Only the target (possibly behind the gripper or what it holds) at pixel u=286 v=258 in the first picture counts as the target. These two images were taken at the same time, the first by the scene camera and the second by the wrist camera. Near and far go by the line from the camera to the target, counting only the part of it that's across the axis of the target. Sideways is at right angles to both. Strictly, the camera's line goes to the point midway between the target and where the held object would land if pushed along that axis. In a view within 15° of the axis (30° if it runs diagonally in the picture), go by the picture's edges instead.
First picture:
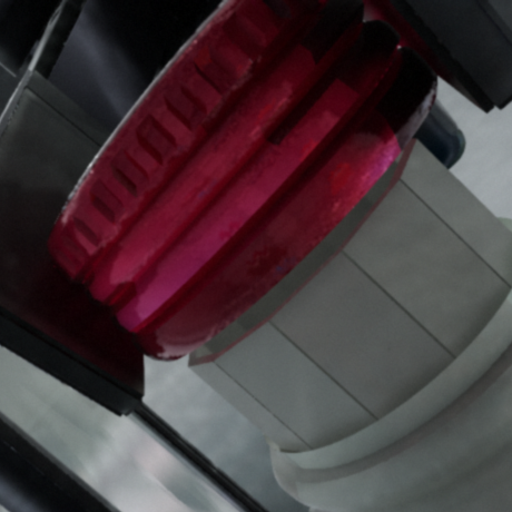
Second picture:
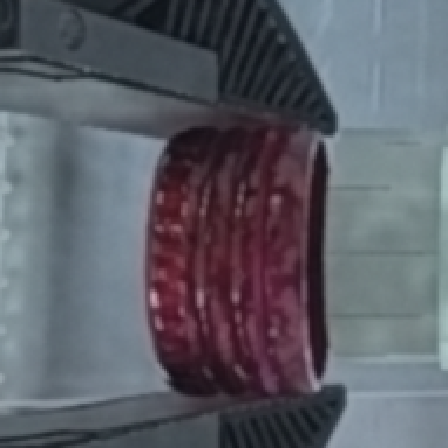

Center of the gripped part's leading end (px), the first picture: (281, 238)
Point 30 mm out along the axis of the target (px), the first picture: (90, 76)
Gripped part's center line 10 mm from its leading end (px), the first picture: (215, 174)
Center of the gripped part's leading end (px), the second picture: (323, 260)
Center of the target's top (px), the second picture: (340, 246)
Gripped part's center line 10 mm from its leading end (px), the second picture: (247, 261)
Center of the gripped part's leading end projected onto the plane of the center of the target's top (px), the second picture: (342, 260)
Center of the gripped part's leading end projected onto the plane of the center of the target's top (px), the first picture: (298, 255)

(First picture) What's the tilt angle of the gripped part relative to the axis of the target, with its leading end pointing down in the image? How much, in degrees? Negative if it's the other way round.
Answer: 1

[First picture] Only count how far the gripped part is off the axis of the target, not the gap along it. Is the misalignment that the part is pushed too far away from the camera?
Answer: No

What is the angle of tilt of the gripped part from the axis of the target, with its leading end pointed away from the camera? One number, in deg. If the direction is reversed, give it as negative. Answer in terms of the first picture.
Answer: -1

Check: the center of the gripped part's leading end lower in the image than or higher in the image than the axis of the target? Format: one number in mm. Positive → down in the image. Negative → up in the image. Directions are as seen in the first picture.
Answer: -1

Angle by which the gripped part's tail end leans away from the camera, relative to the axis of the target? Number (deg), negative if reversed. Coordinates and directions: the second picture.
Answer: -1

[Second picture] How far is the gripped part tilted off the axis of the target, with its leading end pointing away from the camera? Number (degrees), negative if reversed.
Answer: 1
